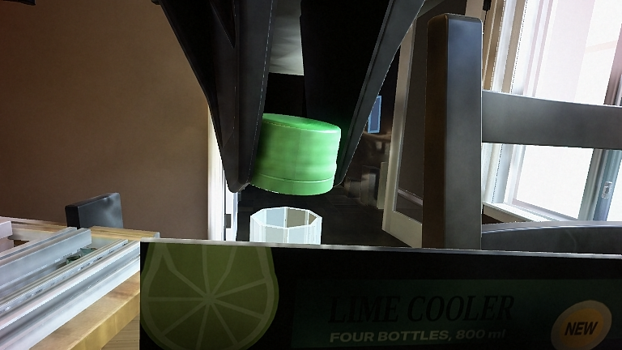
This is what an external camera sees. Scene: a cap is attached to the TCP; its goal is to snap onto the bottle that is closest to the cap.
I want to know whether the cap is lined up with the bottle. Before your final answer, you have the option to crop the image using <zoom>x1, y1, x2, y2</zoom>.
<zoom>220, 90, 380, 250</zoom>
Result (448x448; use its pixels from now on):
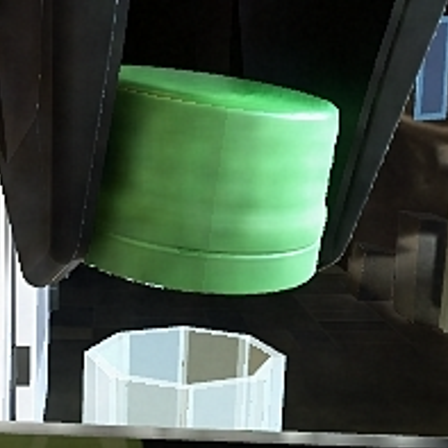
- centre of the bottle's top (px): [186, 354]
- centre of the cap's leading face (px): [189, 248]
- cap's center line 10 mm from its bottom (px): [203, 152]
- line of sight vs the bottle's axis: 72°
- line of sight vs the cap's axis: 73°
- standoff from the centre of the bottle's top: 11.2 mm
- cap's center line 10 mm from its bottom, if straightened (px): [193, 150]
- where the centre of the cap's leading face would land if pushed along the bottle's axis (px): [185, 354]
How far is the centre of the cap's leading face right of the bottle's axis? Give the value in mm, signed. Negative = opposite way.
-0.1
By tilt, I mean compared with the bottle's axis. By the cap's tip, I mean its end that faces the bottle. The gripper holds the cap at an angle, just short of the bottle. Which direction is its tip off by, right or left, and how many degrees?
Left, 5 degrees
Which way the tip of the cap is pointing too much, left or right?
It points too much to the left.
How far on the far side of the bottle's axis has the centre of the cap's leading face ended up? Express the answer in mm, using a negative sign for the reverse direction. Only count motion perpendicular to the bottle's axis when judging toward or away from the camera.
-0.2
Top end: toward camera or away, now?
toward
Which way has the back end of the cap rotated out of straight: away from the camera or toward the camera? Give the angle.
Toward the camera, 6°
